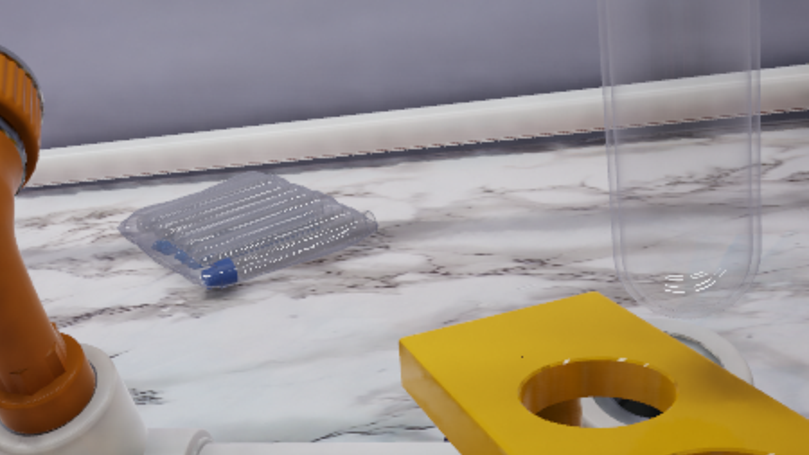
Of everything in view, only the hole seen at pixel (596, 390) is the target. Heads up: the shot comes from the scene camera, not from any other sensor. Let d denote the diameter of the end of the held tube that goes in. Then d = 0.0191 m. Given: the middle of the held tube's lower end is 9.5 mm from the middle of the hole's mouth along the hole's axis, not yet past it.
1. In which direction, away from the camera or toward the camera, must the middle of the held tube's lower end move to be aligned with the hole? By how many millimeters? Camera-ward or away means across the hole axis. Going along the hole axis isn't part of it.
Toward, 6.1 mm

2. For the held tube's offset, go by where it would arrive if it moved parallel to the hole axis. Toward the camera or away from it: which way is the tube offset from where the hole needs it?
Away

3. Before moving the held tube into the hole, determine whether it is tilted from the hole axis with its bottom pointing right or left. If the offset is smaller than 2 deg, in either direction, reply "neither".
neither

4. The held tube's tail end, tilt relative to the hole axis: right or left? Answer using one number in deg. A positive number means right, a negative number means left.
-0.7

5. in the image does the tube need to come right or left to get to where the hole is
left

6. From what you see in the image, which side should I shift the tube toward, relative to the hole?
The left

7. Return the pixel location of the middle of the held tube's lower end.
(687, 312)

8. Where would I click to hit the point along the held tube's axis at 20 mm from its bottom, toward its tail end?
(682, 183)

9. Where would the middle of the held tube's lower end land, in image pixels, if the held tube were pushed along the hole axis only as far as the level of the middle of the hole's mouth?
(689, 371)
